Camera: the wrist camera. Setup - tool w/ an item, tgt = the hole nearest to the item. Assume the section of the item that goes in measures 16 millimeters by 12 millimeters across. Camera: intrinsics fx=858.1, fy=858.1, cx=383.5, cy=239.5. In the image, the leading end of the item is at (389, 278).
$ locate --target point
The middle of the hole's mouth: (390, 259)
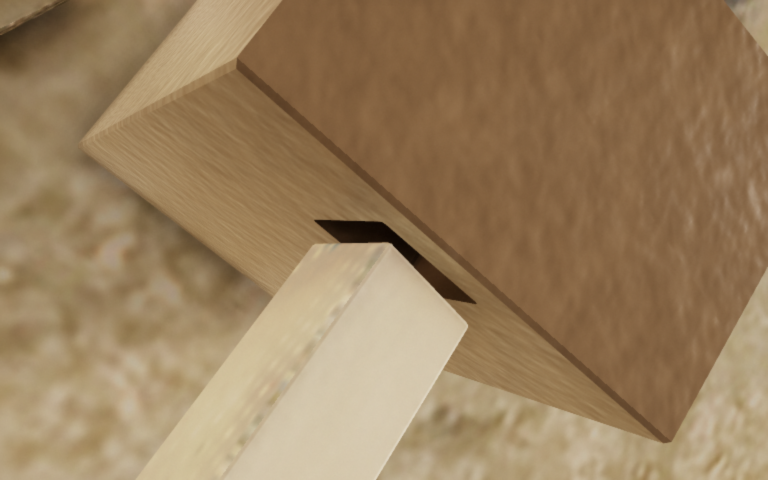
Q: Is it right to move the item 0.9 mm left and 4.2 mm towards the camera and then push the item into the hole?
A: Not yet. That move goes the wrong way. Tilt the item's back end 4 deg away from the camera, pivoting on its leading end. Shift the item 0.9 mm left and 4.2 mm away from the camera. Then slide it straight in.

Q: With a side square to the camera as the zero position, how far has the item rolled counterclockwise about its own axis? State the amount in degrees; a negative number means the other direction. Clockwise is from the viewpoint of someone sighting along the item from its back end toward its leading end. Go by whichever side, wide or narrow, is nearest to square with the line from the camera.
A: -24
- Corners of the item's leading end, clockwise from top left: (313, 241), (390, 239), (476, 318), (388, 309)
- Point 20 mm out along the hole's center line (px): (273, 430)
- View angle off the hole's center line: 77 deg
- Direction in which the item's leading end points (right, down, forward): [0.55, -0.77, 0.32]
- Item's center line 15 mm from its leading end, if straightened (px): (298, 412)
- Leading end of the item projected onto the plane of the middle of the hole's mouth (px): (404, 256)
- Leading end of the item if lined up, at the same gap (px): (376, 280)
